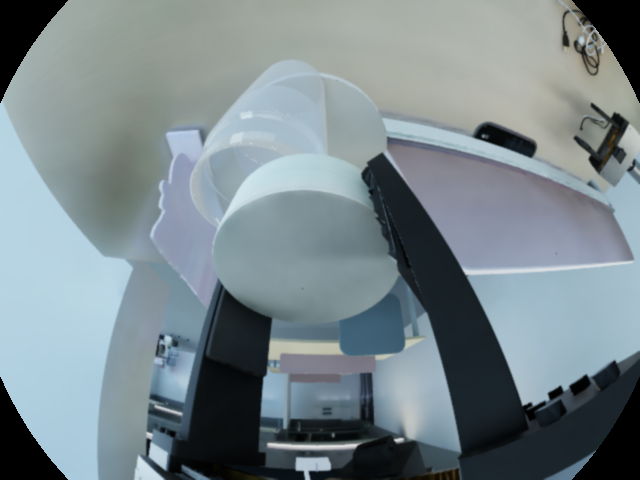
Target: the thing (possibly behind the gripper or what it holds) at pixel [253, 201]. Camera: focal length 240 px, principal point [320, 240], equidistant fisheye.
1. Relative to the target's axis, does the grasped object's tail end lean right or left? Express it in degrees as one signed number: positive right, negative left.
-2.6
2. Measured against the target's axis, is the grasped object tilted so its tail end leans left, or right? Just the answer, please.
Left
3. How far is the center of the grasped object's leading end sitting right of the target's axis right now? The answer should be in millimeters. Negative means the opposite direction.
26.9
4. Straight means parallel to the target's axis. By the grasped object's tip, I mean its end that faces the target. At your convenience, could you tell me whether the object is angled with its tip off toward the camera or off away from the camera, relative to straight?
Away
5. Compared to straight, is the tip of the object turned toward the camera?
No
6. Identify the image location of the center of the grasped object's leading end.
[309, 229]
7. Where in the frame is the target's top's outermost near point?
[256, 142]
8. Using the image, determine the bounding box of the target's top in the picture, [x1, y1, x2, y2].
[189, 142, 321, 241]
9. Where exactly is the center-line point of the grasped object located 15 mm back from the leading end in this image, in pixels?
[308, 253]
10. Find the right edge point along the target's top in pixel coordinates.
[320, 211]
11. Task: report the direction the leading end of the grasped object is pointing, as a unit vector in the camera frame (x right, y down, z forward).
[-0.01, -0.65, 0.76]
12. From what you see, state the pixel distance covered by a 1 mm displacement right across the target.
2.1
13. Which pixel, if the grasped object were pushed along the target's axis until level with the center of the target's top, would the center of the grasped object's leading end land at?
[310, 206]
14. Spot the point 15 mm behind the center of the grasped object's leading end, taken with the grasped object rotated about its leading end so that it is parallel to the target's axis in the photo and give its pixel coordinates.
[308, 259]
